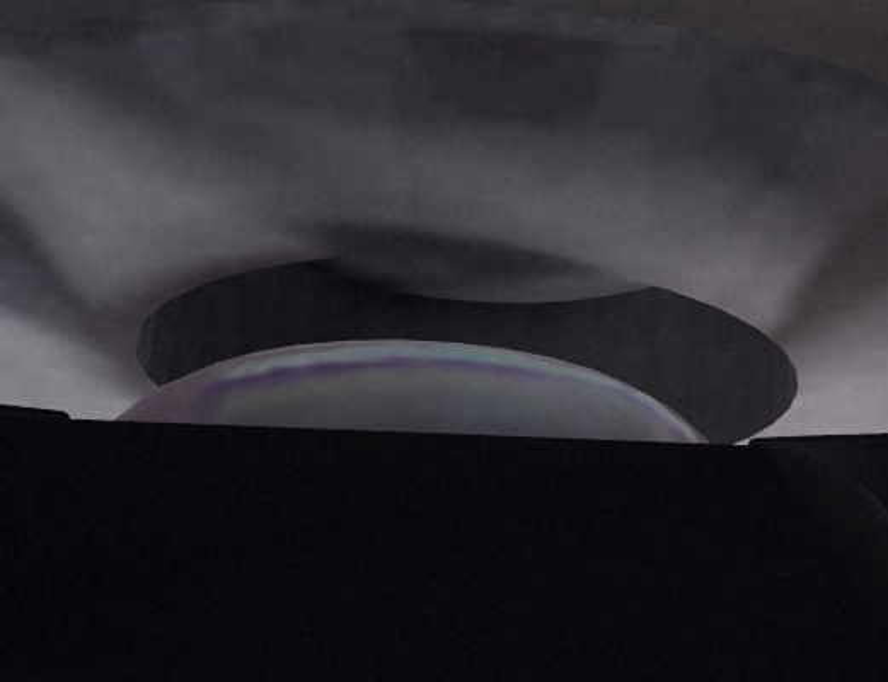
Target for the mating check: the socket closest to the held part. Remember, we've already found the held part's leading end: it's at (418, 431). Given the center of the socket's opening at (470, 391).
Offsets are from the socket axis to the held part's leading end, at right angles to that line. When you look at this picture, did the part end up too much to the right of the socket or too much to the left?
left

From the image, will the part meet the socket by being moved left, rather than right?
No

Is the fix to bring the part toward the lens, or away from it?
Away from the lens, 5 mm.

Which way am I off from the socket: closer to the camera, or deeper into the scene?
Closer to the camera.

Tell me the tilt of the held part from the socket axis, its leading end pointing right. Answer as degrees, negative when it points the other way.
-2

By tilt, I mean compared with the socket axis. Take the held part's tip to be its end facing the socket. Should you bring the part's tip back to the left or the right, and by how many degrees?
The right, 2°

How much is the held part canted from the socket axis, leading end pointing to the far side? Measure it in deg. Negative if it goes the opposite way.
2

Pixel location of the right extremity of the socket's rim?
(785, 413)

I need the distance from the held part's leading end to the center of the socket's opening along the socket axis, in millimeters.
6

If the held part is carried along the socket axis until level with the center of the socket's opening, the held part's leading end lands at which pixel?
(422, 373)
